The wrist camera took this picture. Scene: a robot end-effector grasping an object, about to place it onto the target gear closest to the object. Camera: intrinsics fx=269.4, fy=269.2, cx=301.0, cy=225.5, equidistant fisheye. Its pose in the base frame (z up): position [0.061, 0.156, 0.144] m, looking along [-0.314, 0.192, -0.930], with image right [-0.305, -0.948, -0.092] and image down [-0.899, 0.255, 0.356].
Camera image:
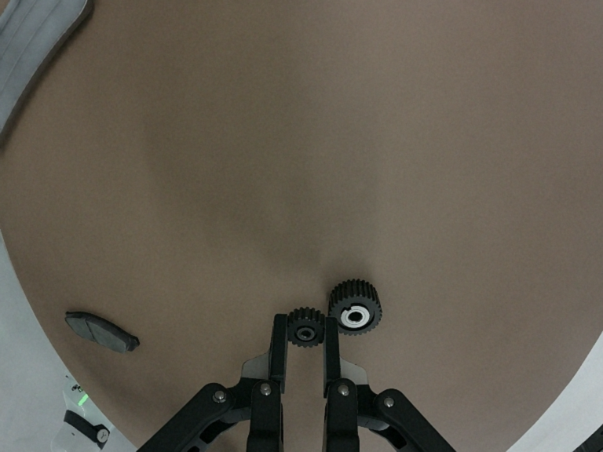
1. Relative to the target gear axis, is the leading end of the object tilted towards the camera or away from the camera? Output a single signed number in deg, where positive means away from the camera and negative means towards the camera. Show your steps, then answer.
Leading end at (306, 322)
10 mm back along its center line: (305, 334)
If it were straight, that would be at (305, 334)
The difference has a component of 0.1 px towards the camera
At about 1.37 px/mm, that's 0.1 / 1.37 = 0.1 mm
Its rear end leans asin(0.1 / 10) = 1° that way, so its leading end points away from the camera
Final answer: 1

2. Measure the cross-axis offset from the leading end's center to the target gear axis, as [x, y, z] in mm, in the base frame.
[-13.5, -25.0, 0.0]

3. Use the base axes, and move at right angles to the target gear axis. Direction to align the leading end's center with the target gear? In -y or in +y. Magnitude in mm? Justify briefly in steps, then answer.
Move right ≈ 27.6 mm, along [-0.25, -0.97, 0.00]
Move away from the camera ≈ 6.9 mm, along [-0.97, 0.25, 0.00]
y: 27.6 × -0.97 + 6.9 × 0.25 = -25.0 mm
Final answer: -y, 25.0 mm

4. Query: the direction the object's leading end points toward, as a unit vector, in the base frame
[0.00, 0.03, -1.00]

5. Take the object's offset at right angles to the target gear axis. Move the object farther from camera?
Yes

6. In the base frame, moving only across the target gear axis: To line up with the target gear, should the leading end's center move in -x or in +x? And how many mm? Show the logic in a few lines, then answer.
Move right ≈ 27.6 mm, along [-0.25, -0.97, 0.00]
Move away from the camera ≈ 6.9 mm, along [-0.97, 0.25, 0.00]
x: 27.6 × -0.25 + 6.9 × -0.97 = -13.6 mm
Final answer: -x, 13.6 mm

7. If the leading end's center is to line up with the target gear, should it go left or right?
Right

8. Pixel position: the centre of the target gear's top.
(355, 317)

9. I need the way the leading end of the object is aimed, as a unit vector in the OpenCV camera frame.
[0.07, -0.35, 0.93]

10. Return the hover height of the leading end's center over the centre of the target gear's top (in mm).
11.6 mm

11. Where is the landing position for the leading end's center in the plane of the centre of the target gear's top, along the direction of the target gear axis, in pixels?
(308, 309)

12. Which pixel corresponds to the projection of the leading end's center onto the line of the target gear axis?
(356, 330)
